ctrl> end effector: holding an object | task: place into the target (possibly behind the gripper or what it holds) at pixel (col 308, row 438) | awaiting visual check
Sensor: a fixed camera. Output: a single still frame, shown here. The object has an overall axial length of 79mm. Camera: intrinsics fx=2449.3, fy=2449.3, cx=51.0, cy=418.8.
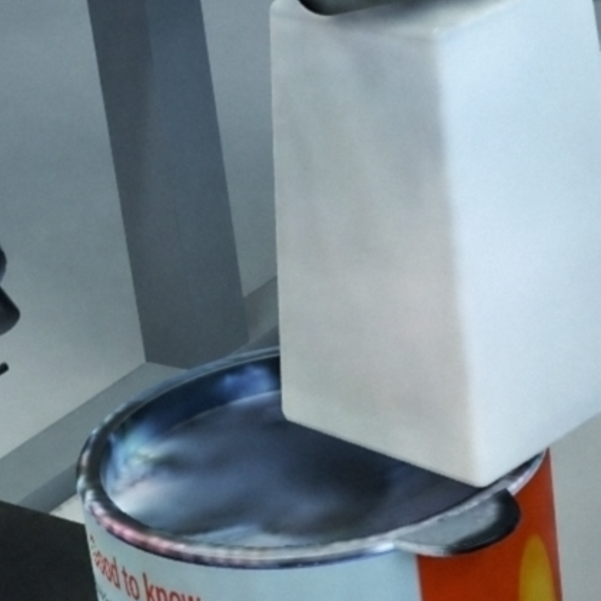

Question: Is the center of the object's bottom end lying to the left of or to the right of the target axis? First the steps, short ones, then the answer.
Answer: Lower end at (465, 403), target at (308, 438)
Gap along the axis ≈ 5.9 mm
Pushed straight in, it lands at (469, 442)
Its miss has a component of 159.8 px to the right
Scale that way ≈ 7.48 px/mm
Offset = 159.8 / 7.48 = 21.4 mm
Answer: Right
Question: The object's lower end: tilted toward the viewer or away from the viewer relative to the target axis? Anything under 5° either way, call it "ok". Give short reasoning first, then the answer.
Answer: If it were straight, the object would be seen about 64° from end-on
It's seen about 63° from end-on
Its tail end leans 64 - 63 = 1° toward the viewer, so its lower end points away from the viewer
Answer: ok
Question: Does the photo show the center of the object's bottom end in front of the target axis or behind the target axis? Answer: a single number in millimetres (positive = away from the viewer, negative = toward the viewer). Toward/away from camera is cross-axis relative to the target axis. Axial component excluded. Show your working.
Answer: Lower end at (465, 403), target at (308, 438)
Gap along the axis ≈ 5.9 mm
Pushed straight in, it lands at (469, 442)
Its miss has a component of 22.1 px toward the viewer
Scale that way ≈ 3.37 px/mm
Offset = 22.1 / 3.37 = 6.6 mm
Answer: -6.6
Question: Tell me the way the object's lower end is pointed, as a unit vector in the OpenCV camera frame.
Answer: [0.14, 0.88, 0.44]
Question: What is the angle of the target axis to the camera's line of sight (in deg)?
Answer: 63
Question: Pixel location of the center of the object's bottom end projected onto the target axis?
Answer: (303, 400)
